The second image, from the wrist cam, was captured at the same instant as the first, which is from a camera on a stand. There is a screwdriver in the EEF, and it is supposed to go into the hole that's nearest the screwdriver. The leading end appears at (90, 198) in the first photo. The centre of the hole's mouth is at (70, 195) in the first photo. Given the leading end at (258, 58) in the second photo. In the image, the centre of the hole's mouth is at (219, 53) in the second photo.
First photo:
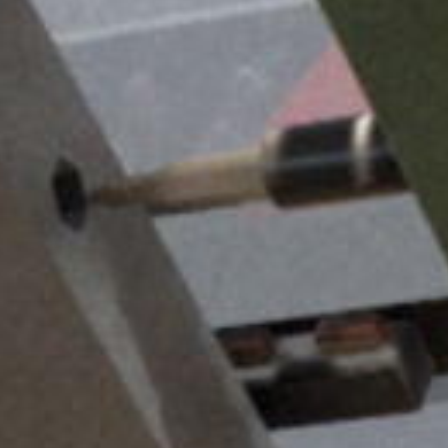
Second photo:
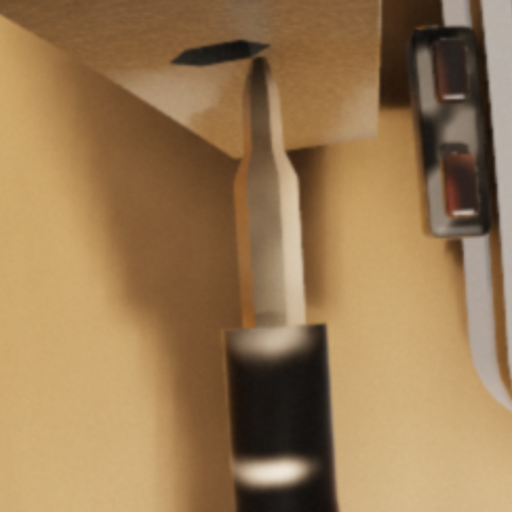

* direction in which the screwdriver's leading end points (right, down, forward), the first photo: [-0.91, 0.13, 0.39]
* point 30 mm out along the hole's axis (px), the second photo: (289, 495)
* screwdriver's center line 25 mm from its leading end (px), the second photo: (280, 421)
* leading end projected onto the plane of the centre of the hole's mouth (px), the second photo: (258, 54)
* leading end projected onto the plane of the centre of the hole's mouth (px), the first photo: (87, 198)
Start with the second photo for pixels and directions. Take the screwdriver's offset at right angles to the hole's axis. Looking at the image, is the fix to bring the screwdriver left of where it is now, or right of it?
The fix is to bring it left.
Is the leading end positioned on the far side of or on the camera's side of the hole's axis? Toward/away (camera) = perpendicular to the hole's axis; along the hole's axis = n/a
far side
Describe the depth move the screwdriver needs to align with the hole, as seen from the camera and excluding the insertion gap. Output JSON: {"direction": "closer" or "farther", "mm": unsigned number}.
{"direction": "closer", "mm": 2.2}
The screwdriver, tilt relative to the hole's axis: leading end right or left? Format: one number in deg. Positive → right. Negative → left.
5.2
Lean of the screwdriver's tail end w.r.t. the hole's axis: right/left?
left
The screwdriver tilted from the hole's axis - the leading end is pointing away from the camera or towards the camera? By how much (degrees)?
away, 1.5°
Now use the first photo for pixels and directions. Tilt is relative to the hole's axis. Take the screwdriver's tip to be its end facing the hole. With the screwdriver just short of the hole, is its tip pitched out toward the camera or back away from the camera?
Back away from the camera
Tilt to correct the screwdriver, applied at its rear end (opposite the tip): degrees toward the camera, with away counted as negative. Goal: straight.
-5.1°
